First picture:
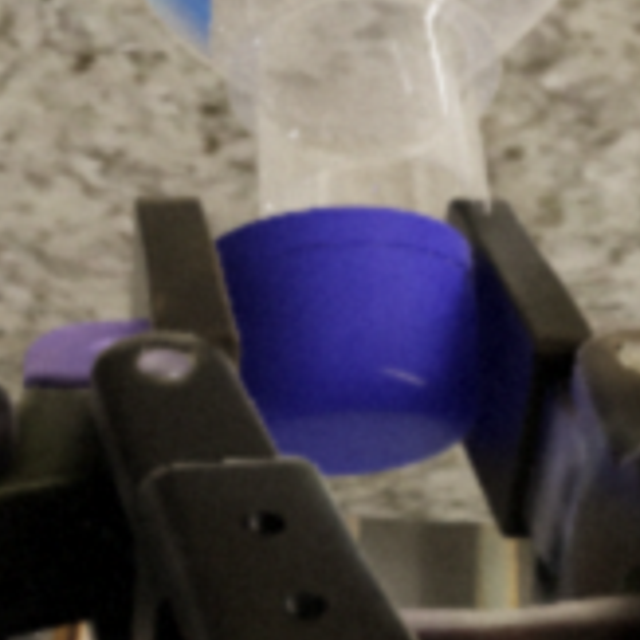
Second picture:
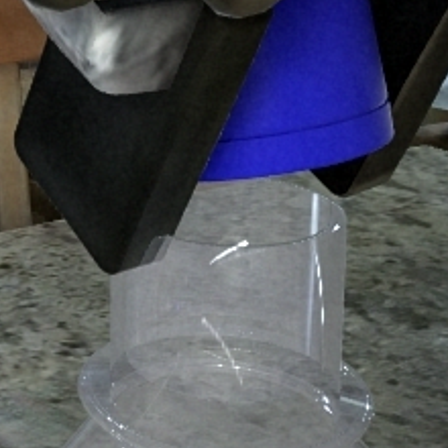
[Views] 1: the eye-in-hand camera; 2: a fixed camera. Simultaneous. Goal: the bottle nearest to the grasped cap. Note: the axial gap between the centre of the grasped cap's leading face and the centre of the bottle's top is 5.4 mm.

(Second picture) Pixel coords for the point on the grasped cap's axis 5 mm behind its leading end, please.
(248, 106)
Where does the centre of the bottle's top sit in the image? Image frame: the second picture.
(227, 208)
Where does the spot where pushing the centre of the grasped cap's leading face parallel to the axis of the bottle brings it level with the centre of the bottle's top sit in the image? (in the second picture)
(253, 197)
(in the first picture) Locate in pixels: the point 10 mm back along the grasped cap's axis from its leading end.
(336, 354)
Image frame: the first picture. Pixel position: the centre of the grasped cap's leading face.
(331, 266)
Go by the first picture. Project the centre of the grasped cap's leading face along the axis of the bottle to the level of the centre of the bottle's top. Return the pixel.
(328, 226)
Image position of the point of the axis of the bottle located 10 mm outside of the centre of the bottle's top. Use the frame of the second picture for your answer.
(229, 120)
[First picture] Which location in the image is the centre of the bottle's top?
(375, 222)
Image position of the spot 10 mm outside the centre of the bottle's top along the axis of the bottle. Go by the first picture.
(381, 298)
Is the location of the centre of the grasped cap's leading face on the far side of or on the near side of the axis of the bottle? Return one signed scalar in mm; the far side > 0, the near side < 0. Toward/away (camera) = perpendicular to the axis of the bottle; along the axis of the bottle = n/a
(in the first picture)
0
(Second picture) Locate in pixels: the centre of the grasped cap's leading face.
(255, 151)
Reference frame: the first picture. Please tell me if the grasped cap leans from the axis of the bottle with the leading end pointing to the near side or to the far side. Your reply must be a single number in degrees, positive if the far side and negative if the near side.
-12
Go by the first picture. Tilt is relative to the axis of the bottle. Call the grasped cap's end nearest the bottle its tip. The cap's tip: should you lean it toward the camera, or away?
away
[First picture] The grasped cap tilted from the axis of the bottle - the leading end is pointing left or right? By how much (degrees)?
1° left
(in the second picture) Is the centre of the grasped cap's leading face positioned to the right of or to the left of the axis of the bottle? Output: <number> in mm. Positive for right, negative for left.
+3
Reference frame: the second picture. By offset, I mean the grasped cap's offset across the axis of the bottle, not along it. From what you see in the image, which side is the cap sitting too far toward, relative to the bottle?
The right
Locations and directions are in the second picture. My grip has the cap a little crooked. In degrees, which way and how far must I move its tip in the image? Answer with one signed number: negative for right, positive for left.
10°
